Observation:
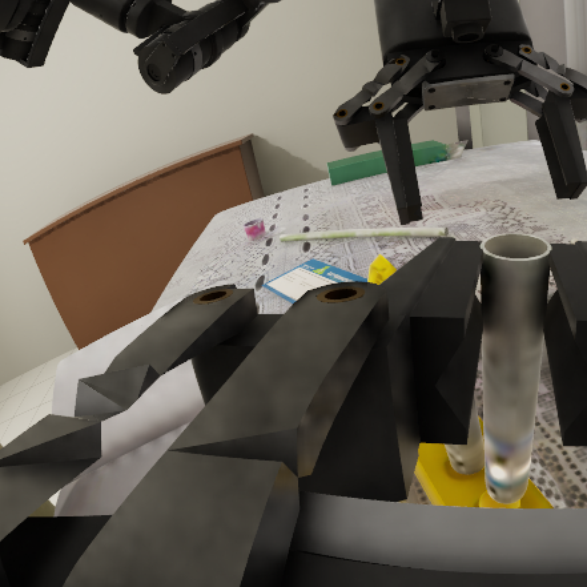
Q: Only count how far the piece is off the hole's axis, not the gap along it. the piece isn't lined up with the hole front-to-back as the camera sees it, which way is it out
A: forward, toward the camera

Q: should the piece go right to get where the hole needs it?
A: no

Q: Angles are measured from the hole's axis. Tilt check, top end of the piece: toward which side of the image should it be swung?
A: Left
